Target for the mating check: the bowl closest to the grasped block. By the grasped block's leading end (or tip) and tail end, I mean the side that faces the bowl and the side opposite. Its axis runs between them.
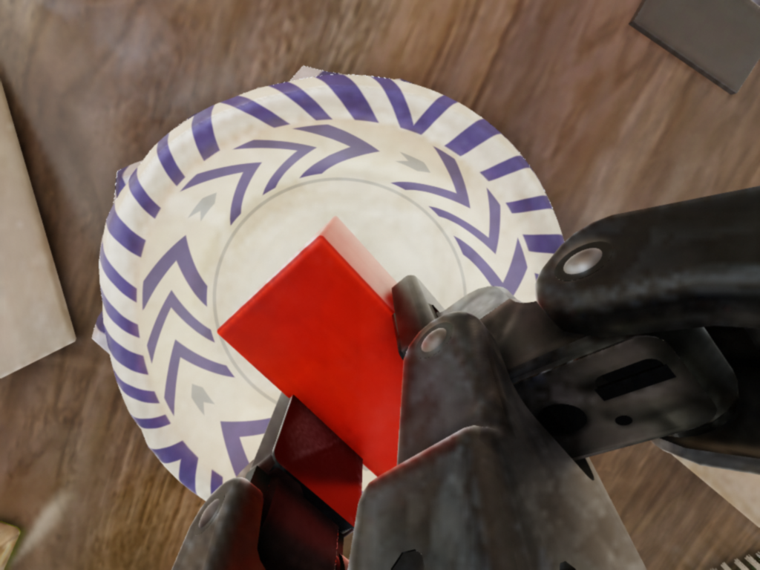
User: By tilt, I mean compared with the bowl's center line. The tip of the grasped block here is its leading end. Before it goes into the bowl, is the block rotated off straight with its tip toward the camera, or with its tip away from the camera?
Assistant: It's rotated with its tip toward the camera.
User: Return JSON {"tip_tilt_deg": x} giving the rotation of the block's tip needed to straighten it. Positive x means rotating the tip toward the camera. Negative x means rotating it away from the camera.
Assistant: {"tip_tilt_deg": -4}
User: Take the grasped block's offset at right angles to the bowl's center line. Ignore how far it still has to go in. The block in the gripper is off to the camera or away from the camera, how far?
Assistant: To the camera, 6.5 mm.
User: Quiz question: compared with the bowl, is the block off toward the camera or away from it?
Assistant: Toward it
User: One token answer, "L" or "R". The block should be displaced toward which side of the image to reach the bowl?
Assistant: L
